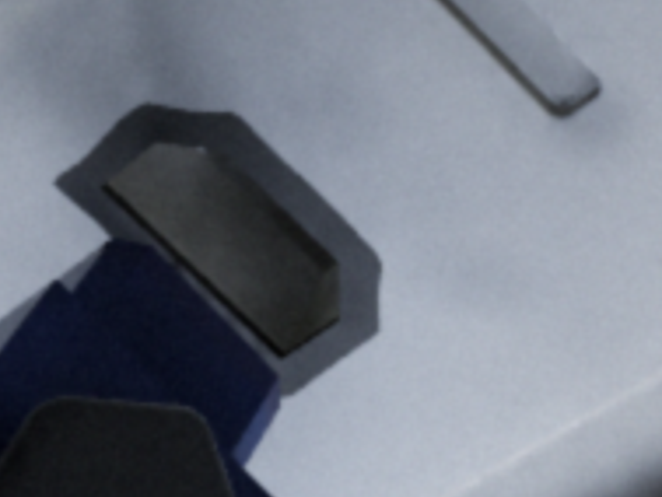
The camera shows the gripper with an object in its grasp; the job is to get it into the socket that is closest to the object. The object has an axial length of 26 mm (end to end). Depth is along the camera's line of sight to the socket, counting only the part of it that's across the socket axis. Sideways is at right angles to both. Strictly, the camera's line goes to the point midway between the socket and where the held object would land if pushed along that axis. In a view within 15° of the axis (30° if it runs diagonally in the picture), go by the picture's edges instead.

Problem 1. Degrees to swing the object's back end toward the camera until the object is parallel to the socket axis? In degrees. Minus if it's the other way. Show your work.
If it were straight, the object would be seen about 42° from end-on
It's seen about 46° from end-on
Its back end leans 46 - 42 = 4° away from the camera, so its leading end points toward the camera
Answer: 4

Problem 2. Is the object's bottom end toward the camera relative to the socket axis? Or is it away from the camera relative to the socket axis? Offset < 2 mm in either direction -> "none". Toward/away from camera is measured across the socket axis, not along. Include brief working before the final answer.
Leading end at x=180, y=334, socket at x=232, y=242
Gap along the axis ≈ 9.6 mm
Pushed straight in, it lands at x=224, y=256
Its miss has a component of 16.7 px away from the camera
Scale that way ≈ 10.9 px/mm
Offset = 16.7 / 10.9 = 1.5 mm
Answer: none

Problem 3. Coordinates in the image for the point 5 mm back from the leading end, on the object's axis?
x=149, y=379

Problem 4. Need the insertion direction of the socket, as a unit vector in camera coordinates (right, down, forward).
[0.36, -0.58, 0.73]

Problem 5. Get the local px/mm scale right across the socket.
14.1

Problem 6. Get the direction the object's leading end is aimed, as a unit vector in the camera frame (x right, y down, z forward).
[0.43, -0.59, 0.68]
